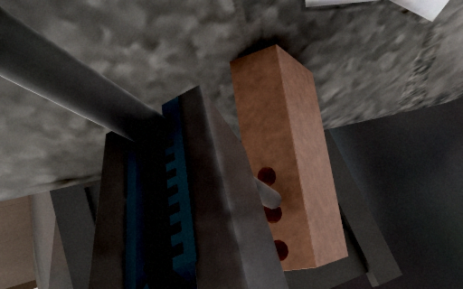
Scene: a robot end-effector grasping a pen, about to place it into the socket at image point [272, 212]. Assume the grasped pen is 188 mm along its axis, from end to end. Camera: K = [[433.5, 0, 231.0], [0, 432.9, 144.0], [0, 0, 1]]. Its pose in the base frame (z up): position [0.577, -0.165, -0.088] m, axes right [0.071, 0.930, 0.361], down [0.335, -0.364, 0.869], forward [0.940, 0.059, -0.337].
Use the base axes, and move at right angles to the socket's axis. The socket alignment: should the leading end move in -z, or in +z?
+z
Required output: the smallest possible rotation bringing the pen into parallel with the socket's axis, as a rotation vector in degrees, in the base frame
[-1, 2, 12]
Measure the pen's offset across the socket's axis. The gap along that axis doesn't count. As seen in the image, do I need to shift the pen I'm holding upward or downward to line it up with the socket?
downward
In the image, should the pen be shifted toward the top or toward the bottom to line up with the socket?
Toward the bottom
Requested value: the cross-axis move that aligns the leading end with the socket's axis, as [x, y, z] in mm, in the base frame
[2.3, -4.4, 3.4]
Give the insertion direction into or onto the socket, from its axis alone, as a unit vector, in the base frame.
[0.88, 0.47, 0.00]
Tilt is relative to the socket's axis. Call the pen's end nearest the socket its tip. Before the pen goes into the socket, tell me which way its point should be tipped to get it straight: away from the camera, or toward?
Toward
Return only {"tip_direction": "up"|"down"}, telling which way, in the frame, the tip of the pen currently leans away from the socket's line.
{"tip_direction": "down"}
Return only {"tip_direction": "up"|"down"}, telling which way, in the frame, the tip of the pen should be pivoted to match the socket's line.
{"tip_direction": "up"}
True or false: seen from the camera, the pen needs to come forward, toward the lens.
False
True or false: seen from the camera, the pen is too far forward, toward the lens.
True
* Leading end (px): [274, 200]
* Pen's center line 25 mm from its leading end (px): [257, 191]
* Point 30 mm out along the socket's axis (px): [238, 213]
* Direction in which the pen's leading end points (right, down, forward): [0.33, 0.26, 0.91]
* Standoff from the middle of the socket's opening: 5.1 mm
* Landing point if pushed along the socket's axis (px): [278, 200]
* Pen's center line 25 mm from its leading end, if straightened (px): [246, 199]
